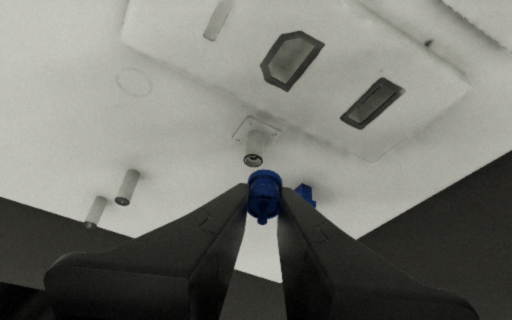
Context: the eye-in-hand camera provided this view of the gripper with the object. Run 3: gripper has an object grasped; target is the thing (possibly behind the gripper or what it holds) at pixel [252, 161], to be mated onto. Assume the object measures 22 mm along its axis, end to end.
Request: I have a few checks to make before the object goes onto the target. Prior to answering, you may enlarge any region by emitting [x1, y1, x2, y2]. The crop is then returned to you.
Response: [180, 130, 290, 240]
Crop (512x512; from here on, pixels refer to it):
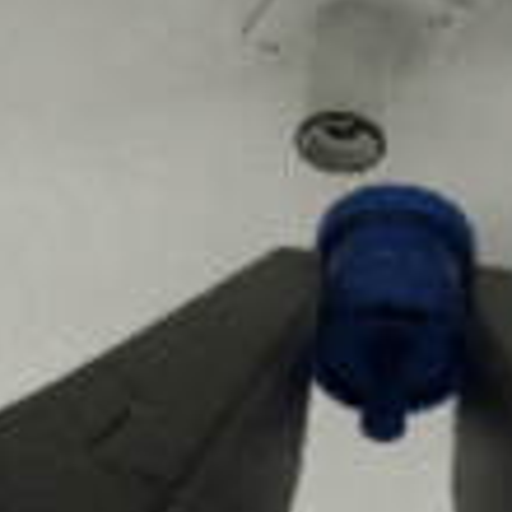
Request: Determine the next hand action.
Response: Swing the object's tail end 11 degrees further from the camera, pivoting on its leading end. Move the object 6.0 mm to the left and 0.5 mm nearer to the camera. Then guide it straight on.
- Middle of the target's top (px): (339, 146)
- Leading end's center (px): (395, 242)
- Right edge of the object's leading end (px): (477, 251)
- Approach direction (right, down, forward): [0.08, -0.75, 0.66]
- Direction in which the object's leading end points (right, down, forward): [0.08, -0.61, 0.79]
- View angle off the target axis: 49 degrees
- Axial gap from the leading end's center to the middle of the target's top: 10.1 mm
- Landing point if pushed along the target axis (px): (402, 156)
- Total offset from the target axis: 6.0 mm
